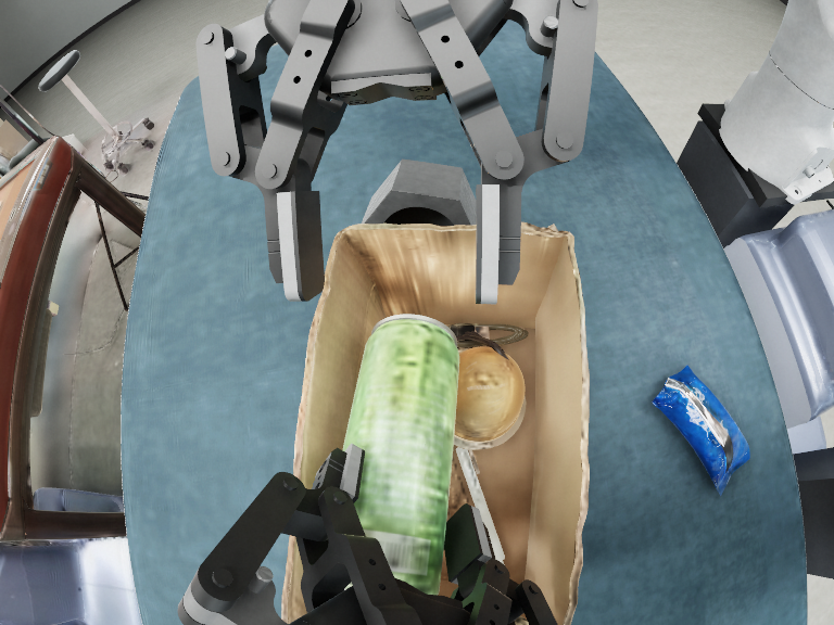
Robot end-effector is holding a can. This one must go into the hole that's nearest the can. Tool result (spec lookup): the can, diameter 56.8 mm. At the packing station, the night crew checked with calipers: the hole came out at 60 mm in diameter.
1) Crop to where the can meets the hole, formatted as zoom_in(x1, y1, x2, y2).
zoom_in(230, 165, 690, 625)
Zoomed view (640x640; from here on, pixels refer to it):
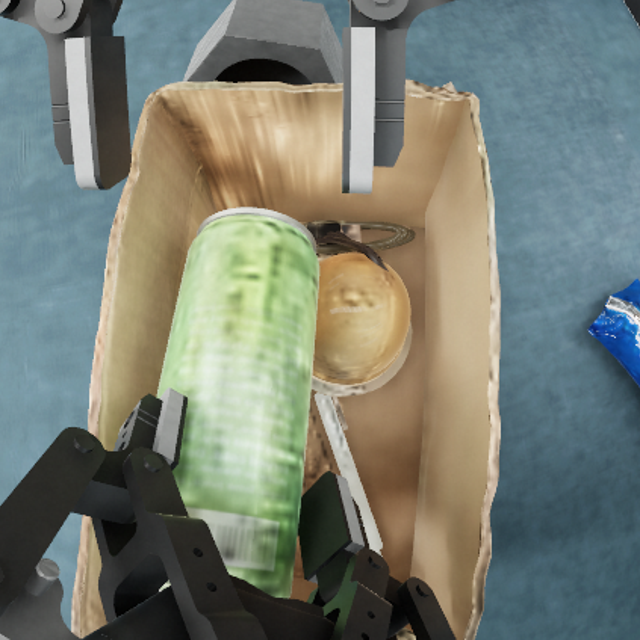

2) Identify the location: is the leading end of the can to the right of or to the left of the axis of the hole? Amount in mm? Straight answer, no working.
right, 8.5 mm

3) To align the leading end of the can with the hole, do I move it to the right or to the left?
left

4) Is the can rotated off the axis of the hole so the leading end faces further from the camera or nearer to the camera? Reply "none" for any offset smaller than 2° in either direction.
nearer

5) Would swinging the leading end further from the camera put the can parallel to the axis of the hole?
yes

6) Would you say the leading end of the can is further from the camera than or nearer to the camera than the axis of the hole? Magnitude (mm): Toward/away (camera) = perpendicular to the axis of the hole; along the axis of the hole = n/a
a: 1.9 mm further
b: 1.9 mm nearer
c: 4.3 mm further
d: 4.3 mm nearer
c

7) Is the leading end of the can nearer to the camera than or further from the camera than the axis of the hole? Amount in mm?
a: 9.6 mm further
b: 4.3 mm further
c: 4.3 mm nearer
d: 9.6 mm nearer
b

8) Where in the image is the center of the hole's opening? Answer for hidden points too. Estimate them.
[263, 104]

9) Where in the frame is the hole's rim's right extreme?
[318, 114]

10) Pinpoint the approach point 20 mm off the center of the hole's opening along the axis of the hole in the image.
[259, 127]

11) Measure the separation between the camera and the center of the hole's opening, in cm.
30.8 cm

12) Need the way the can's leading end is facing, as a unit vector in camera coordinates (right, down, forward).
[0.11, -0.77, 0.62]

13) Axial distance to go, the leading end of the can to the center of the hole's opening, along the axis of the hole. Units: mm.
92.2 mm

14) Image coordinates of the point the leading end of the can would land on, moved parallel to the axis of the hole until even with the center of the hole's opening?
[278, 112]
